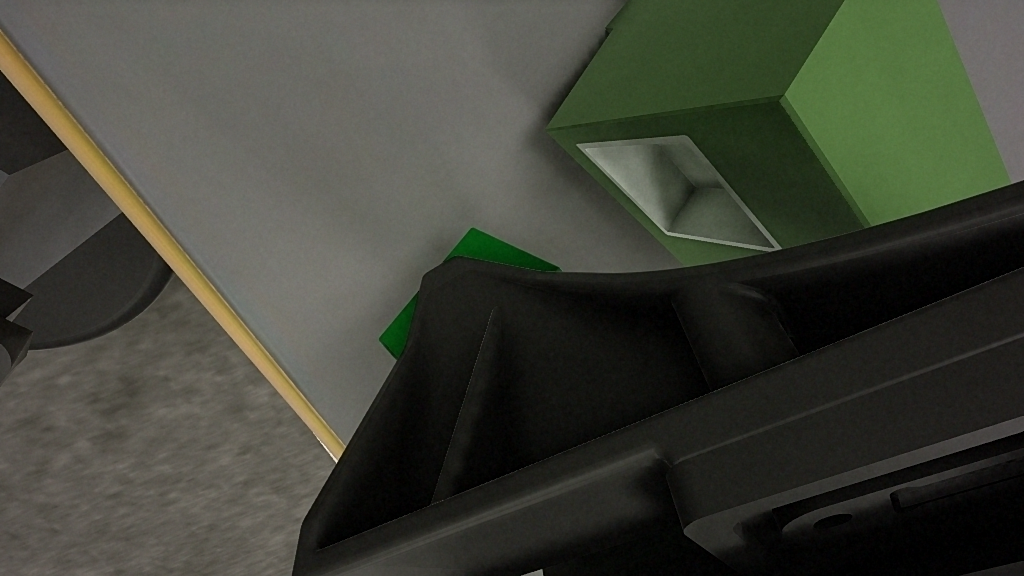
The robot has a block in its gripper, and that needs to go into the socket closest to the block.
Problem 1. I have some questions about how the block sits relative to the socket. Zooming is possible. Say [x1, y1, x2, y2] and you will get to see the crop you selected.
[280, 0, 810, 530]
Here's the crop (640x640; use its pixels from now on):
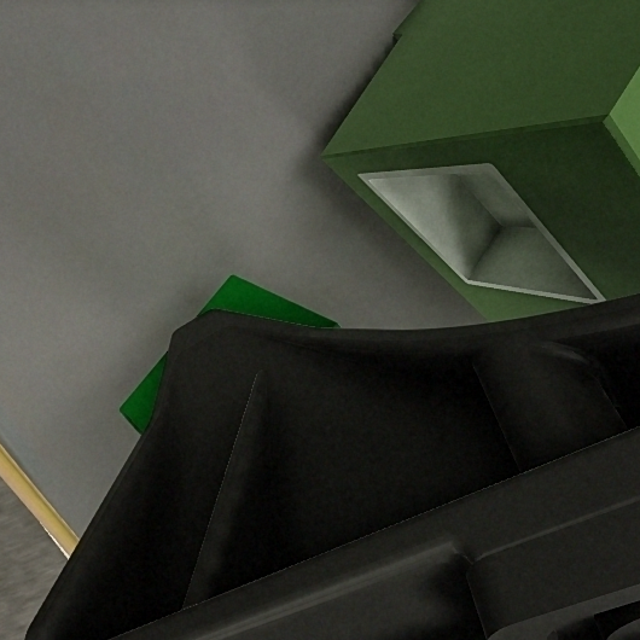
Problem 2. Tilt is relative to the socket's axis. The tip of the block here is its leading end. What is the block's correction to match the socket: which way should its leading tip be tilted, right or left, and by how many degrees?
Left, 5 degrees
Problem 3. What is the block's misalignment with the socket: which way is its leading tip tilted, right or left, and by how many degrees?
Right, 5 degrees
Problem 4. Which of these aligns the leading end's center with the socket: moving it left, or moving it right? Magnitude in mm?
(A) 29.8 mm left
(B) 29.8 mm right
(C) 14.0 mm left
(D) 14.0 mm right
D
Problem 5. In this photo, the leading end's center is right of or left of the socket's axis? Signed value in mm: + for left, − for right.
+14.0
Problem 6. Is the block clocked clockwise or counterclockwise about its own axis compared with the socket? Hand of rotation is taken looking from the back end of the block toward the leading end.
Clockwise
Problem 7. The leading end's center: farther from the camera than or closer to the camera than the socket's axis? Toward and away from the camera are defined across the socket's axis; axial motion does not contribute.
Farther
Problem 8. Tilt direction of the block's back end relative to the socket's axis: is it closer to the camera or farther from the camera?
Closer
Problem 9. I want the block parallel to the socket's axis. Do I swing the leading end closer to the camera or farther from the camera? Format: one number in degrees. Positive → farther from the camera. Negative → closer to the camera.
-4
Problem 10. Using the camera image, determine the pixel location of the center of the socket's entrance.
(476, 236)
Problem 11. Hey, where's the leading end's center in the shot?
(326, 347)
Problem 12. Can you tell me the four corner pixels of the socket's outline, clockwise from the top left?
(366, 179), (489, 171), (598, 300), (467, 279)
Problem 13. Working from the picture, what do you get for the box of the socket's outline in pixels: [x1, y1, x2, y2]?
[366, 171, 598, 300]
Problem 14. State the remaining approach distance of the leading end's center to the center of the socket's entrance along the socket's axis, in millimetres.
37.0 mm
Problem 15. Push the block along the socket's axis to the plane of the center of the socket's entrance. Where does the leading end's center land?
(416, 211)
